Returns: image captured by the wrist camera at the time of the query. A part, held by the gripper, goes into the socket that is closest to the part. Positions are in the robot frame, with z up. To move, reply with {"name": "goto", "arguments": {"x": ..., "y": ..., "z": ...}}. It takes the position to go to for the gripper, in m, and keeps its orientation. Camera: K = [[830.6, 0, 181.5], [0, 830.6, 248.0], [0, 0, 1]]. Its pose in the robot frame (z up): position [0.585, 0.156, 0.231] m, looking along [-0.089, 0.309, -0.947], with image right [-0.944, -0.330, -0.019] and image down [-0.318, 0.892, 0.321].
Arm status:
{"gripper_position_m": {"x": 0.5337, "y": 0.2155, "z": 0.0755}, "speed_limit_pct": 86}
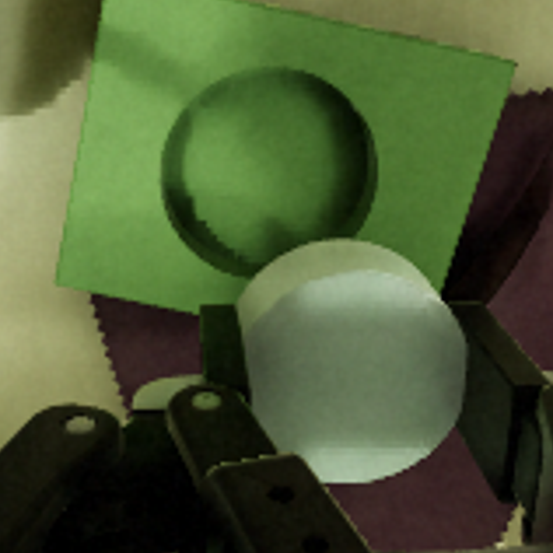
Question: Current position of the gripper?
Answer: {"x": 0.5337, "y": 0.2155, "z": 0.0755}
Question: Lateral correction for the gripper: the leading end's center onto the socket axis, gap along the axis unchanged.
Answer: {"name": "goto", "arguments": {"x": 0.5555, "y": 0.1924, "z": 0.0755}}
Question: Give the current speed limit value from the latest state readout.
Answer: 86%
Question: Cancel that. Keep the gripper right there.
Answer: {"name": "goto", "arguments": {"x": 0.5337, "y": 0.2155, "z": 0.0755}}
